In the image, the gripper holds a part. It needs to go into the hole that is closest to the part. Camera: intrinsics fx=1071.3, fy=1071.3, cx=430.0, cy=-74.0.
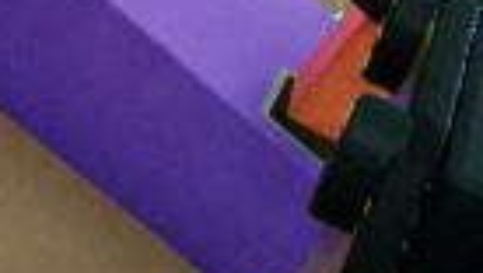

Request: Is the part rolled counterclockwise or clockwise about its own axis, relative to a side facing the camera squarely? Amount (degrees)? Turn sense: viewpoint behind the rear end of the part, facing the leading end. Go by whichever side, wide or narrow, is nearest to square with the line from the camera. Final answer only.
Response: counterclockwise, 21.1 degrees
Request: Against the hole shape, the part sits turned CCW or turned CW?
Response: CCW
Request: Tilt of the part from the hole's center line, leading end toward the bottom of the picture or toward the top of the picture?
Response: down
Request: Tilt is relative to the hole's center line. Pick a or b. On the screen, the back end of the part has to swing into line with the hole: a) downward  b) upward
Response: a
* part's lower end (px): x=353, y=128
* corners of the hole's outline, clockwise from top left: x=288, y=72, x=394, y=165, x=381, y=212, x=268, y=115
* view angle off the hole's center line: 54.9 degrees
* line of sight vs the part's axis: 55.8 degrees
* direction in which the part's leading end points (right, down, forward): [-0.58, 0.71, 0.40]
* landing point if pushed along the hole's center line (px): x=334, y=143
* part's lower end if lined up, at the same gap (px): x=352, y=126
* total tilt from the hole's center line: 9.2 degrees
